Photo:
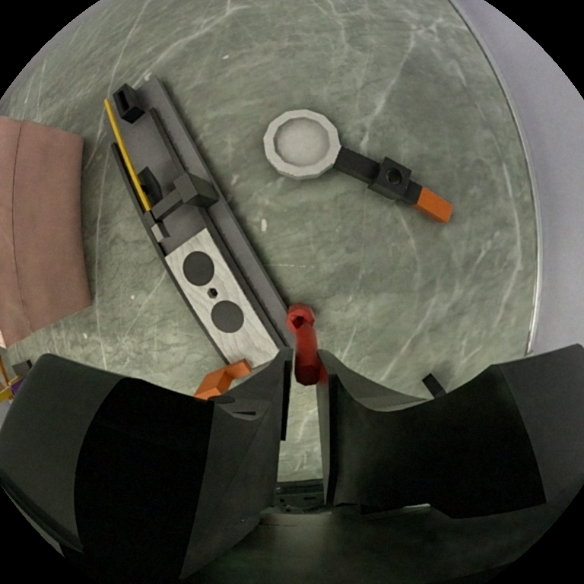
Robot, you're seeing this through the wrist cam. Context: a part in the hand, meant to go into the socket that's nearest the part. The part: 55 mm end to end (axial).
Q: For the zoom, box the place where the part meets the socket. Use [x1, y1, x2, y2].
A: [250, 280, 350, 380]
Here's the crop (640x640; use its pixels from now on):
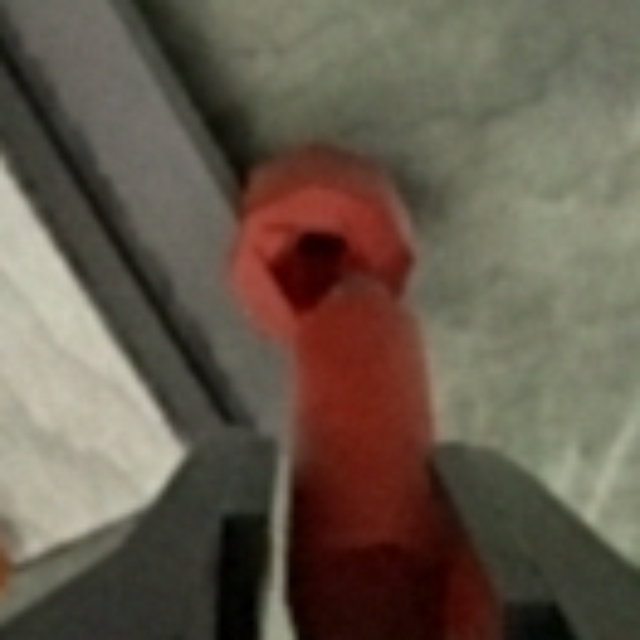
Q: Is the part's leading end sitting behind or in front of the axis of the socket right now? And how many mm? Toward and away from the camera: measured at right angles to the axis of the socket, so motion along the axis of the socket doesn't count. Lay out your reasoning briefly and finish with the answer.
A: Leading end at [358, 289], socket at [321, 270]
Gap along the axis ≈ 1.2 mm
Pushed straight in, it lands at [358, 285]
Its miss has a component of 15.8 px away from the viewer
Scale that way ≈ 8.98 px/mm
Offset = 15.8 / 8.98 = 1.8 mm
Final answer: 1.8 mm behind
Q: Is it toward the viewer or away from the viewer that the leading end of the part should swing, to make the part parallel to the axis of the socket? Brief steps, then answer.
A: Leading end at [358, 289]
50 mm back along its center line: [371, 573]
If it were straight, that would be at [370, 544]
The difference has a component of 29.9 px away from the viewer
At about 11.39 px/mm, that's 29.9 / 11.39 = 2.6 mm
Its tail end leans asin(2.6 / 50) = 3° that way, so its leading end points toward the viewer
Final answer: Away
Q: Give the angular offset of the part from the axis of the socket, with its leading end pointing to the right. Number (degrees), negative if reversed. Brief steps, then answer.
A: Leading end at [358, 289]
50 mm back along its center line: [371, 573]
If it were straight, that would be at [370, 544]
The difference has a component of 0.9 px to the right
At about 13.75 px/mm, that's 0.9 / 13.75 = 0.1 mm
Its tail end leans asin(0.1 / 50) = 0° that way
Final answer: 0
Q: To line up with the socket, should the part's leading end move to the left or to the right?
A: Left
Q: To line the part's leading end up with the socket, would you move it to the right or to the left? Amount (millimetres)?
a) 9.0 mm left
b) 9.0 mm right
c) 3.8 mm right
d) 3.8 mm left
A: d
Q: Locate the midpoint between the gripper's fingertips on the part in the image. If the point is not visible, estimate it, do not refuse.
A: [370, 415]
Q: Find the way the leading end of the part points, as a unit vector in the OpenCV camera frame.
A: [0.03, -0.29, 0.96]
